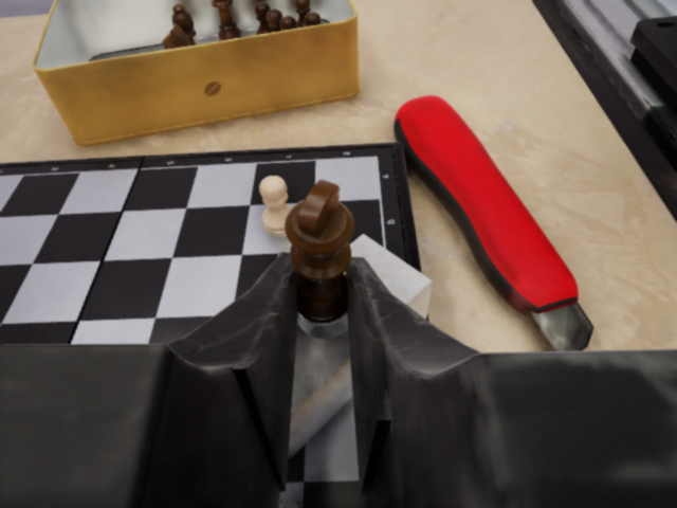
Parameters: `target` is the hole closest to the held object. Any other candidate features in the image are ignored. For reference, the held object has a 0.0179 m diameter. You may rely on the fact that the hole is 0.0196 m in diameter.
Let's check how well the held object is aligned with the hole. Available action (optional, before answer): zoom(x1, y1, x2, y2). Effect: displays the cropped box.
zoom(200, 90, 480, 370)
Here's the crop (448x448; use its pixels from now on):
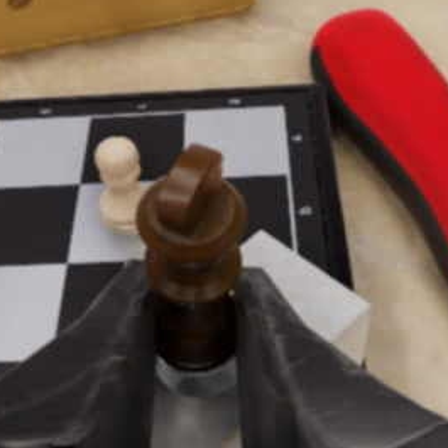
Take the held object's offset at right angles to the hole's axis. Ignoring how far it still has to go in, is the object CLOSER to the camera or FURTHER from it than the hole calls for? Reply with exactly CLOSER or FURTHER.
FURTHER
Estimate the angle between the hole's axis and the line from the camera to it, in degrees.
33°
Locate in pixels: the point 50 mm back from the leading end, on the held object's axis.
(190, 191)
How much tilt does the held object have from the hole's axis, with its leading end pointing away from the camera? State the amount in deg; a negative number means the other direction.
9
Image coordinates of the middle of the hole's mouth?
(201, 355)
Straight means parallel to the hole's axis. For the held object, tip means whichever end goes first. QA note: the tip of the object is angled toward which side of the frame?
Left
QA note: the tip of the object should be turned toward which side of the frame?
Right
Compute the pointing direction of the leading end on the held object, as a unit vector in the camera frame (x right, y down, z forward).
[-0.01, 0.51, 0.86]
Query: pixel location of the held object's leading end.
(196, 338)
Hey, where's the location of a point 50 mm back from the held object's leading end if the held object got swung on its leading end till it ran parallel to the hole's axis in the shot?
(168, 153)
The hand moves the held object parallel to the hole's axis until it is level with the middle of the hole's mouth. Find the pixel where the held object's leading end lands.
(198, 352)
